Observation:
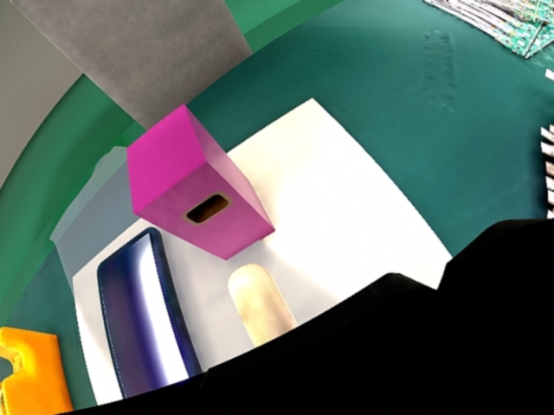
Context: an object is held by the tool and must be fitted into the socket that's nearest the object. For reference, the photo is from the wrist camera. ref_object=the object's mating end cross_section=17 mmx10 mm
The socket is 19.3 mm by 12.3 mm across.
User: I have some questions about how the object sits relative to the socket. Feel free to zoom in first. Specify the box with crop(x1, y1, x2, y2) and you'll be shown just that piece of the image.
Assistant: crop(130, 150, 360, 380)
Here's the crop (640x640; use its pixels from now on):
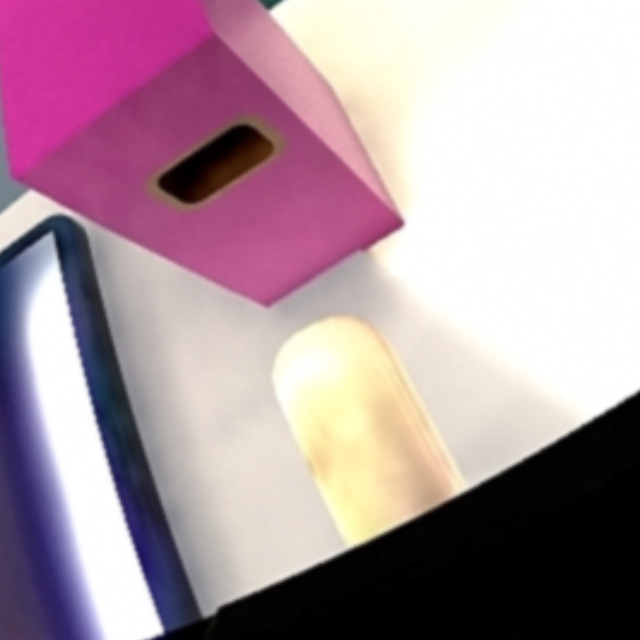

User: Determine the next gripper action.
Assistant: Roll the object 5 degrees counterclockwise, as seen from its rear end. Shift the object 4.6 mm left and 1.6 mm to the far side. Then push it straight in.

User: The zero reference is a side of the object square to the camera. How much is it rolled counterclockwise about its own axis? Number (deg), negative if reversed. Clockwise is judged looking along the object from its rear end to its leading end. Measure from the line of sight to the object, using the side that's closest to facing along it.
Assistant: 13

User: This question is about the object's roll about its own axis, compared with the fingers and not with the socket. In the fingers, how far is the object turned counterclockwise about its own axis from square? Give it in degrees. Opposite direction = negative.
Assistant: -1
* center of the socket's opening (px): (216, 165)
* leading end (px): (316, 330)
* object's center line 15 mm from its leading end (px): (360, 422)
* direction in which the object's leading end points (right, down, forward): [-0.44, -0.74, 0.51]
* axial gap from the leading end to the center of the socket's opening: 34.3 mm
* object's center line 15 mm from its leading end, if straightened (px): (359, 423)
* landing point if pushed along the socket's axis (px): (239, 150)
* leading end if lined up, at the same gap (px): (288, 346)
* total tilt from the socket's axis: 1 degree
